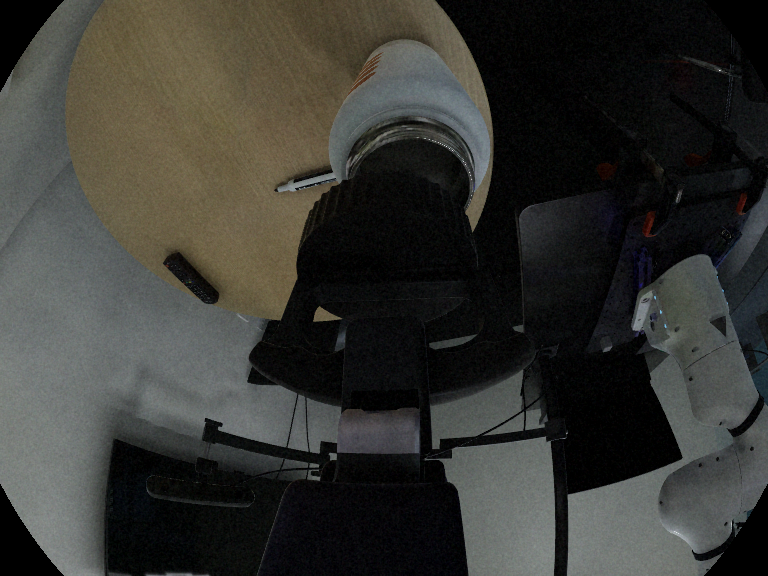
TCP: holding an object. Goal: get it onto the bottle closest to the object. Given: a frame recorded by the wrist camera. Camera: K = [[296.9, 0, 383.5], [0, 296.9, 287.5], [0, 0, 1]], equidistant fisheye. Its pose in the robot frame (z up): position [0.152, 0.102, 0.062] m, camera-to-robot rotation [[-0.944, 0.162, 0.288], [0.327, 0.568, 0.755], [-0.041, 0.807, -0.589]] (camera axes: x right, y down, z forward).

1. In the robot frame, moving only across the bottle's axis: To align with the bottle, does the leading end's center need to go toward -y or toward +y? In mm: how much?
-y, 4.0 mm
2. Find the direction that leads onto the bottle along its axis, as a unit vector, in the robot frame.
[0.00, 0.00, -1.00]
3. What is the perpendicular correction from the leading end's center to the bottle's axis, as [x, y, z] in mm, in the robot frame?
[-11.8, -4.0, 0.0]
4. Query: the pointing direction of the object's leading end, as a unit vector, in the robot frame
[0.02, 0.01, -1.00]
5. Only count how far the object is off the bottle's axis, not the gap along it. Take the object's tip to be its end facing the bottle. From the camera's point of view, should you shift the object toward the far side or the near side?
The near side
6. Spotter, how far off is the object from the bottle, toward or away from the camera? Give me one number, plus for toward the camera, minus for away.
-7.3 mm
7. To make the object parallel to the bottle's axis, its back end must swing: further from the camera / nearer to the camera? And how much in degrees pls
further, 1°
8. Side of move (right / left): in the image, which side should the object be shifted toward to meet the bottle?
Right
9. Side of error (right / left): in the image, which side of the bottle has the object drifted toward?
Left
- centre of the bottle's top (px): (411, 192)
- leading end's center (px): (387, 242)
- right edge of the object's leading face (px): (470, 243)
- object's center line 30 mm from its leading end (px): (386, 303)
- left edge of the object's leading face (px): (306, 244)
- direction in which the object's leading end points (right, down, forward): [0.02, -0.80, 0.60]
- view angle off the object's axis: 44°
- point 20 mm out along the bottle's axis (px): (412, 221)
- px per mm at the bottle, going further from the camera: 1.8
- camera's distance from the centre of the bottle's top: 13.7 cm
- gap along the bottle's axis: 25.3 mm
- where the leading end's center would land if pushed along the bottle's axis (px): (389, 205)
